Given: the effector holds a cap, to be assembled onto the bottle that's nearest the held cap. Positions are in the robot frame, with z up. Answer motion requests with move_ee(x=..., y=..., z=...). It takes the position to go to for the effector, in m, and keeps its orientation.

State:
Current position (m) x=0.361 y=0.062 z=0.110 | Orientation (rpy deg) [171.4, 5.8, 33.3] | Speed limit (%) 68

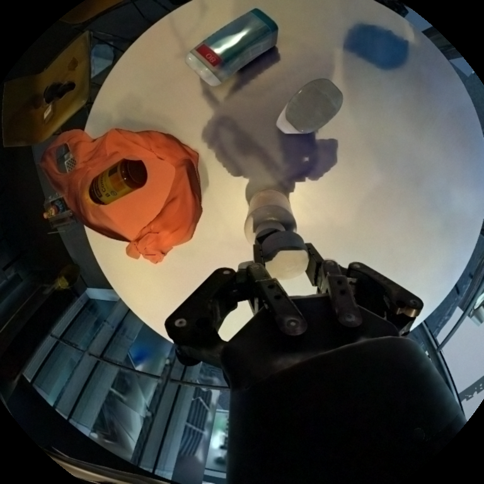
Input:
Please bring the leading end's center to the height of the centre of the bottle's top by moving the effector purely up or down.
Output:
move_ee(x=0.361, y=0.062, z=0.091)

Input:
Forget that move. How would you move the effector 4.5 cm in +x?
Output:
move_ee(x=0.406, y=0.062, z=0.110)
